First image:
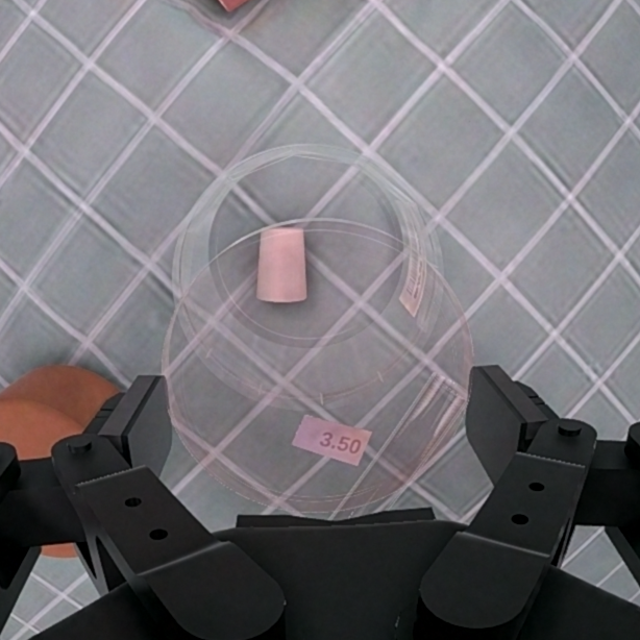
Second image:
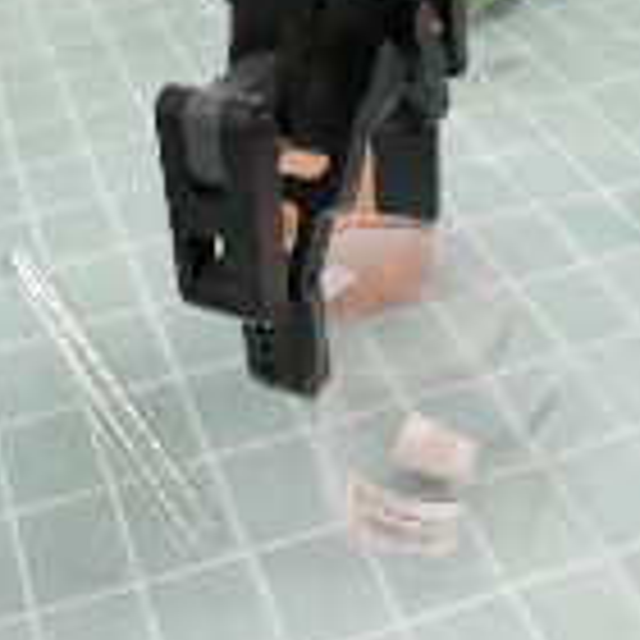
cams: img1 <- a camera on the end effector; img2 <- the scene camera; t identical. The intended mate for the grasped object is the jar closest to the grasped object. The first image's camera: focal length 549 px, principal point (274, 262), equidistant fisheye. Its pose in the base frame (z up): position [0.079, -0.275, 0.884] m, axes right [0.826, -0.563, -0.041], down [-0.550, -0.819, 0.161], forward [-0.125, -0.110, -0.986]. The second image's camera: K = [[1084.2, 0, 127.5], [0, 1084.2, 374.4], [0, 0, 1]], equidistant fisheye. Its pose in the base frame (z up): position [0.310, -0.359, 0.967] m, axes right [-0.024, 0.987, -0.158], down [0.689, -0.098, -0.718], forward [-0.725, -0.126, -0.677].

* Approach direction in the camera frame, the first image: [0.04, -0.16, 0.99]
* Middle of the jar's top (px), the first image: (308, 283)
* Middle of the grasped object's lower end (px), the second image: (378, 318)
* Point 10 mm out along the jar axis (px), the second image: (444, 334)
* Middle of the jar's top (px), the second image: (443, 358)
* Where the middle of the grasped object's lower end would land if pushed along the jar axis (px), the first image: (316, 356)
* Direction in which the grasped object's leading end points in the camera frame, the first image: [0.04, -0.16, 0.99]

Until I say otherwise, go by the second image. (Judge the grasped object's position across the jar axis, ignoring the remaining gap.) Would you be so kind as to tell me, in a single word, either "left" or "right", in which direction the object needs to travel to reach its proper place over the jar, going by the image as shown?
right

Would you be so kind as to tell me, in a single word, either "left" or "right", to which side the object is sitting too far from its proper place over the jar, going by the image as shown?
left
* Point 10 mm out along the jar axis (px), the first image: (309, 291)

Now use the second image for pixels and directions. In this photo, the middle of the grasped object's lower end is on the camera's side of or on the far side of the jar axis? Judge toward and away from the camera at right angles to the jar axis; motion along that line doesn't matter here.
Far side
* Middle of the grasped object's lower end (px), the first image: (317, 369)
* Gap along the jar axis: 10.4 mm
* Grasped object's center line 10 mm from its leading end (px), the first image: (319, 382)
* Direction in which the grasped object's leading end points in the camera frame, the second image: [0.16, 0.71, 0.68]
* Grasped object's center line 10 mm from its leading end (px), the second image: (378, 293)
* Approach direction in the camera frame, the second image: [0.16, 0.72, 0.68]
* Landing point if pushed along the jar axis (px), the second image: (378, 342)
